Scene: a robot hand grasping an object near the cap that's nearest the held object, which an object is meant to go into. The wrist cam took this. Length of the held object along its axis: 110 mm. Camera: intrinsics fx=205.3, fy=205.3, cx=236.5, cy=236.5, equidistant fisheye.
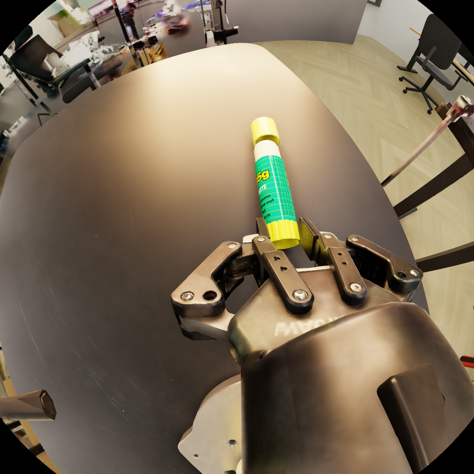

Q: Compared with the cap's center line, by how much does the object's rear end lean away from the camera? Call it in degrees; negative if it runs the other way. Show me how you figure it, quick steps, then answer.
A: If it were straight, the object would be seen about 51° from end-on
It's seen about 47° from end-on
Its rear end leans 51 - 47 = 4° toward the camera, so its leading end points away from the camera
Answer: -4
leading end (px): [265, 147]
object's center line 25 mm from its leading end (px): [269, 164]
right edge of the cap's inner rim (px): [279, 141]
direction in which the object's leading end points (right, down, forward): [-0.07, -0.94, 0.34]
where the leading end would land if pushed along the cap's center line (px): [264, 141]
